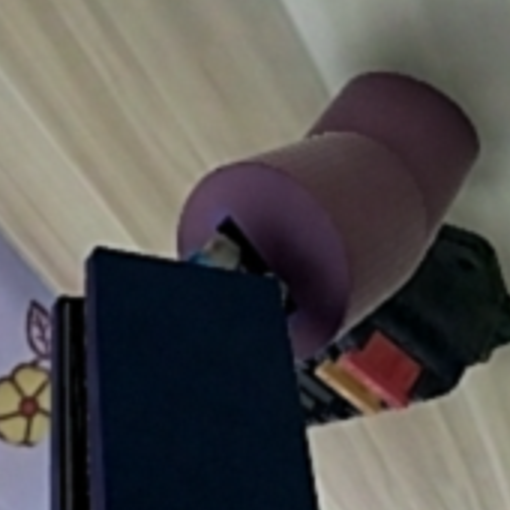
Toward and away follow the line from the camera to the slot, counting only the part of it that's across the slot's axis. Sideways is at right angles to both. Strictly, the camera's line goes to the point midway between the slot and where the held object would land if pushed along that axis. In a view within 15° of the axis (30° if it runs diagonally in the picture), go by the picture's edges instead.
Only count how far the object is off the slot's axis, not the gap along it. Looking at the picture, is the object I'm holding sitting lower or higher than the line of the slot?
higher

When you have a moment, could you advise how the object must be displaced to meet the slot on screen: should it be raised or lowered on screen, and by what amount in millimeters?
Lowered, 1 mm

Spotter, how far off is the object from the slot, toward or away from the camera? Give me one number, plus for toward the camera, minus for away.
+2 mm

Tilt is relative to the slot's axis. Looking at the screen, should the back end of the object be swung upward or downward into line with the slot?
upward
